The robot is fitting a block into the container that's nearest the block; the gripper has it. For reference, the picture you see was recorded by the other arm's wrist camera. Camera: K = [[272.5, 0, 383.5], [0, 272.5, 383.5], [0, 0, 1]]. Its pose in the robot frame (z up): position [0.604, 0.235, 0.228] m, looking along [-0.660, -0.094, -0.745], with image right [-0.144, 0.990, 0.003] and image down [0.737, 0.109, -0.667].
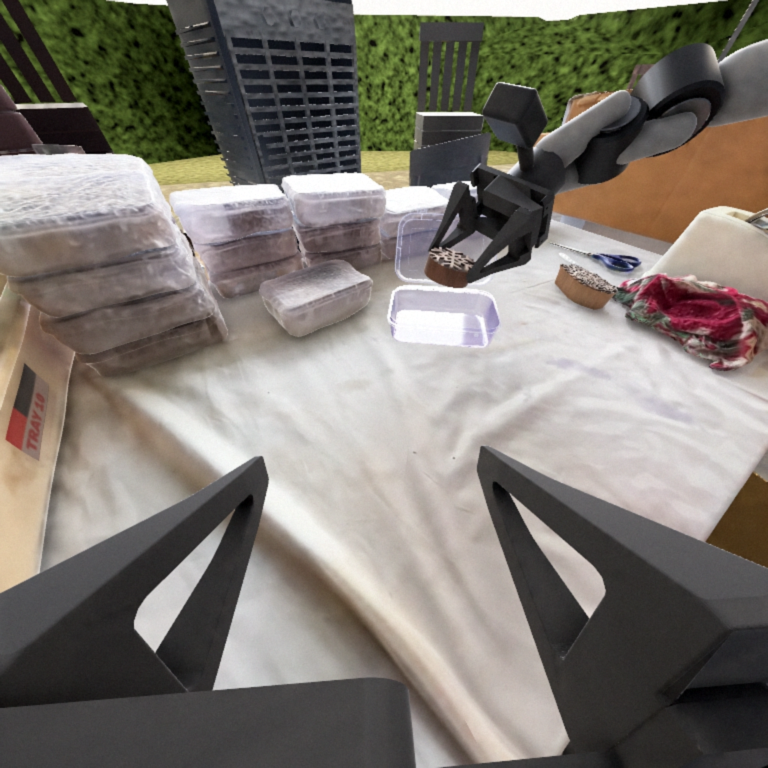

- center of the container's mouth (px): (443, 305)
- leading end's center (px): (445, 276)
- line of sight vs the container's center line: 59 deg
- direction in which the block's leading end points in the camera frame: [-0.16, 0.67, 0.72]
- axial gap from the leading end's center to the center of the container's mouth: 27 mm
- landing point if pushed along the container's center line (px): (441, 296)

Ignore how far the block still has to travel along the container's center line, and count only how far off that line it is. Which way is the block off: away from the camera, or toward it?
away

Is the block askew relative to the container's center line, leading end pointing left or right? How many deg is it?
left, 8 deg

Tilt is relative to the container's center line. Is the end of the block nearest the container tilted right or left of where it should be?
left

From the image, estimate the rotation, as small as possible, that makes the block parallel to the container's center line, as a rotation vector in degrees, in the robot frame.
[9, 2, 0]

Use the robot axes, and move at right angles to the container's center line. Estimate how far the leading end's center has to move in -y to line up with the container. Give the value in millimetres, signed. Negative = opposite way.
-2

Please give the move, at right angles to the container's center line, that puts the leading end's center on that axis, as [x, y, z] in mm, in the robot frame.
[20.9, 2.4, 0.0]

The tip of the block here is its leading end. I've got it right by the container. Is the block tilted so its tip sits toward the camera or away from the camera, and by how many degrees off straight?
Tip toward the camera, 3°

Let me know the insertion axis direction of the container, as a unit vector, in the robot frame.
[0.00, 0.00, -1.00]

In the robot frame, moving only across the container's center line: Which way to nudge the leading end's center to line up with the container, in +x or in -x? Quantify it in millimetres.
Can't tell exactly from this view: somewhere between 19 mm +x and 29 mm +x. A closer look or another angle would help.
